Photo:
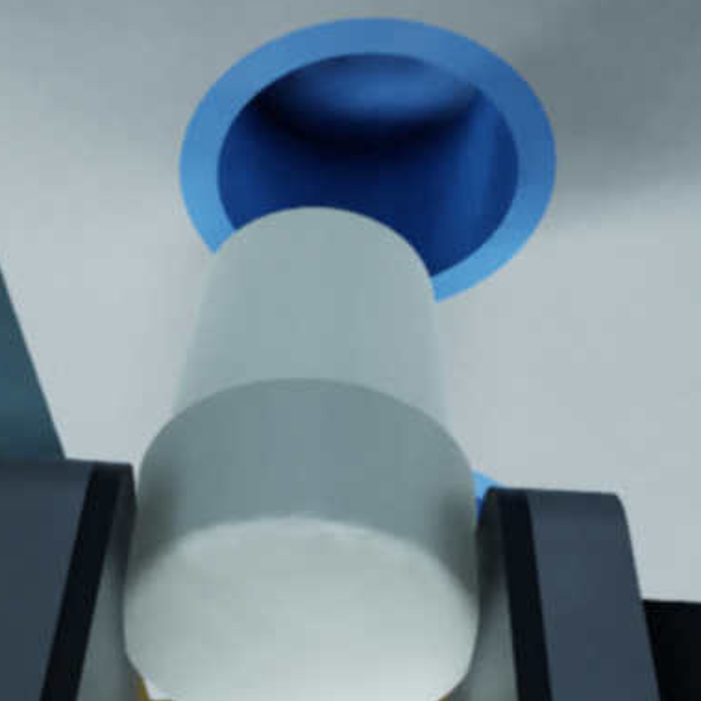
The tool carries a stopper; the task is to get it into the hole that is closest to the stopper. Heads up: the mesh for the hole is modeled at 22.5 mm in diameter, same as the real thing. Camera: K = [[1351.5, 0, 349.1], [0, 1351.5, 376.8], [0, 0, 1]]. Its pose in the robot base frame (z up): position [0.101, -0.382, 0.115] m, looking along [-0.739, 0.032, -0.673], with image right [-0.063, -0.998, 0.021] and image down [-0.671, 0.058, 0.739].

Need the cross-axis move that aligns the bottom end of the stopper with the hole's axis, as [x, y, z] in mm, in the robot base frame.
[2.5, -4.0, 0.0]
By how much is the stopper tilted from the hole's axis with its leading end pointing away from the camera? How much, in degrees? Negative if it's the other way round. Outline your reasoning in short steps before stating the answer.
If it were straight, the stopper would be seen about 44° from end-on
It's seen about 40° from end-on
Its tail end leans 44 - 40 = 4° nearer to the camera, so its leading end points further from the camera
Answer: +4
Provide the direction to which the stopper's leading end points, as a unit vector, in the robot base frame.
[-0.07, -0.04, -1.00]
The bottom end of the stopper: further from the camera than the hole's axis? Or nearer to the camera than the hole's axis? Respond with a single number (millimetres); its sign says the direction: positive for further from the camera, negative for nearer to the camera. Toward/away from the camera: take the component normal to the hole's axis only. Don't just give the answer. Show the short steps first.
Leading end at [318, 294], hole at [368, 180]
Gap along the axis ≈ 9.3 mm
Pushed straight in, it lands at [317, 209]
Its miss has a component of 27.0 px further from the camera
Scale that way ≈ 10.21 px/mm
Offset = 27.0 / 10.21 = 2.6 mm
Answer: +2.6
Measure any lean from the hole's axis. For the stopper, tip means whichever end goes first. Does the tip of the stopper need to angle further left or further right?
Further left
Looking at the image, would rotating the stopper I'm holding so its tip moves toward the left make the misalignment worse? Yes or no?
No
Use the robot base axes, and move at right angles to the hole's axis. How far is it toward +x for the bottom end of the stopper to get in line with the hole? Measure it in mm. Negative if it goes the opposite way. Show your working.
Move to the right ≈ 3.9 mm, along [-0.05, -1.00, 0.00]
Move further from the camera ≈ -2.6 mm, along [-1.00, 0.05, 0.00]
x: 3.9 × -0.05 + -2.6 × -1.0 = 2.4 mm
Answer: +2.4
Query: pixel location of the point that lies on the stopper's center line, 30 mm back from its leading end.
[298, 643]
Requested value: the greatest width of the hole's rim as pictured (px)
302 px
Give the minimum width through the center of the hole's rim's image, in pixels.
235 px
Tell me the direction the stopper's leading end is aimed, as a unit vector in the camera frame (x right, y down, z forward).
[0.02, -0.69, 0.72]
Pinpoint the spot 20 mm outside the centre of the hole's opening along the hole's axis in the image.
[377, 378]
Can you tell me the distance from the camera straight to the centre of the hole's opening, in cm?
10.2 cm
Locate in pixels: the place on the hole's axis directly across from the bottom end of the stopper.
[372, 266]
